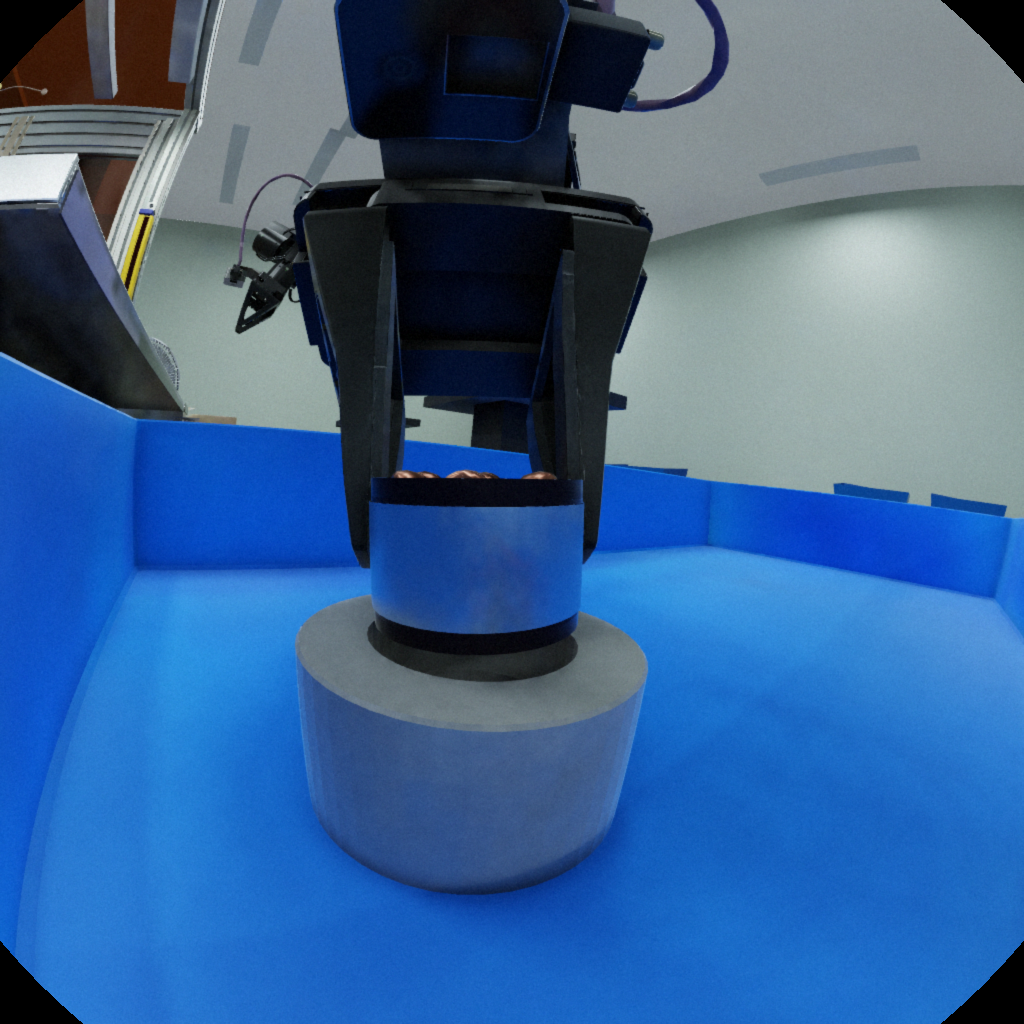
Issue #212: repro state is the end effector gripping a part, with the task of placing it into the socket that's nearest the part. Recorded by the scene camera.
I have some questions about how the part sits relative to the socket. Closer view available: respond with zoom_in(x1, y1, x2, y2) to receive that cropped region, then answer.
zoom_in(270, 320, 720, 770)
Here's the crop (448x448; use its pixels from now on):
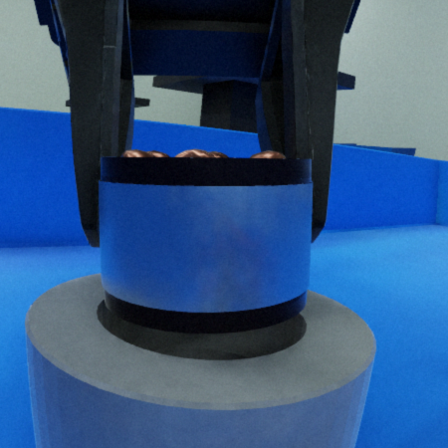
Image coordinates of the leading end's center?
[205, 296]
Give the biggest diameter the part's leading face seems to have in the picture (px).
200
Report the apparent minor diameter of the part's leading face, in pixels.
62
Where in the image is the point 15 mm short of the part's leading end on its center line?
[205, 211]
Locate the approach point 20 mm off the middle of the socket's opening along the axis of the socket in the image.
[210, 200]
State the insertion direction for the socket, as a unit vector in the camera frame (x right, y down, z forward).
[-0.09, 0.99, 0.08]
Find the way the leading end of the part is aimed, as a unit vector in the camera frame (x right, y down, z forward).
[-0.01, 1.00, 0.07]
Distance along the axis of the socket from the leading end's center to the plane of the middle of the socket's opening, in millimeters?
3.2 mm
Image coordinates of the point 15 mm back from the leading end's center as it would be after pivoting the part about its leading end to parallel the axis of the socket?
[212, 211]
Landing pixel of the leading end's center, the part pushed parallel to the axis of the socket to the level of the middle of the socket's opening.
[204, 313]
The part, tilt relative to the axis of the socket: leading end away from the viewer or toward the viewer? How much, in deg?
1° toward
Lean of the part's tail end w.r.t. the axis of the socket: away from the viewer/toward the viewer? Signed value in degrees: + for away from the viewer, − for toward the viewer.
+1
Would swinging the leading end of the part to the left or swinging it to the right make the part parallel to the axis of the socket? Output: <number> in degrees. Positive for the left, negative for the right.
+4
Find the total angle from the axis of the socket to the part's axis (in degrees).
4
